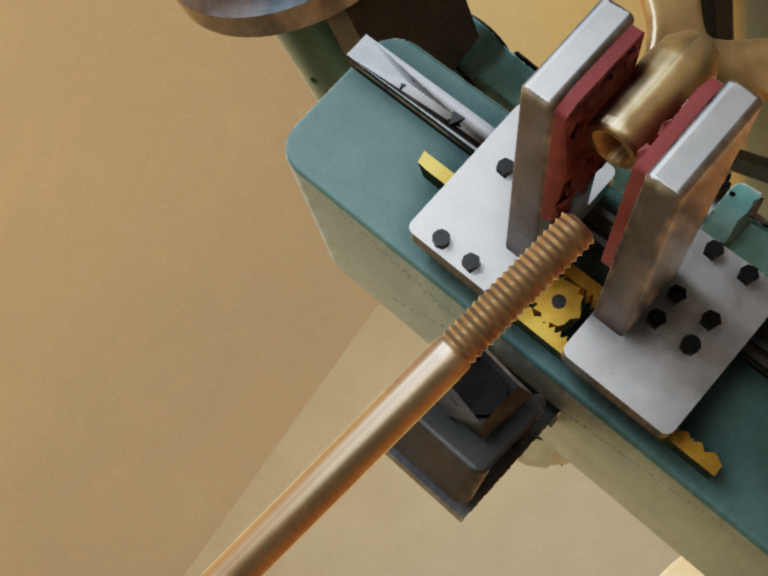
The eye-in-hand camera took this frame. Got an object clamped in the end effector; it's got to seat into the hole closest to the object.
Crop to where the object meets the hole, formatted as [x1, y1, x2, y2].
[430, 100, 760, 430]
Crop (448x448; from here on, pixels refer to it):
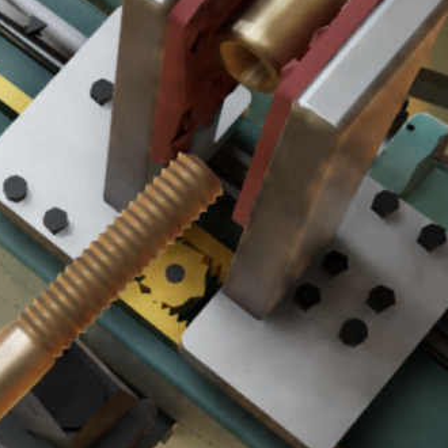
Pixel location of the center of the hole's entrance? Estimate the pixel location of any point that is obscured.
(245, 64)
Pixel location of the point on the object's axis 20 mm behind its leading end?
(72, 302)
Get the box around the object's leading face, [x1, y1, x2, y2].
[184, 147, 228, 188]
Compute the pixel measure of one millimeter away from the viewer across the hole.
4.1
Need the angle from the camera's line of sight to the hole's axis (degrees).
66
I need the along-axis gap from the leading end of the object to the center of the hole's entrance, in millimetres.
10.4
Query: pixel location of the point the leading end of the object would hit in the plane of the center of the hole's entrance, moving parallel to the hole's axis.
(267, 97)
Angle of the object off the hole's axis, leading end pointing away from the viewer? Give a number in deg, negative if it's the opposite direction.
-13
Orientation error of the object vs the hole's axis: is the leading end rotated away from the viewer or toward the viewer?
Toward
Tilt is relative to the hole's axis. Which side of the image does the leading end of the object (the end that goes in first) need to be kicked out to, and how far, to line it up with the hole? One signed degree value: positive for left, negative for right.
4°
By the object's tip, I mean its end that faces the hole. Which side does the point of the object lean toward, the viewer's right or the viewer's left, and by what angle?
The viewer's right, 4°
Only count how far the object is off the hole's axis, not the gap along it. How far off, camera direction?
2.9 mm too far from the camera.
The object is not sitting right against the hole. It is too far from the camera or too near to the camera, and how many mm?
Too far from the camera, by 2.9 mm.
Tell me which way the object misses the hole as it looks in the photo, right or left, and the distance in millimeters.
Right, 4.1 millimeters
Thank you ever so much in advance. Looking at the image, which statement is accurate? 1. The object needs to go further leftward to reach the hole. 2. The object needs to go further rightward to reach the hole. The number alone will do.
1
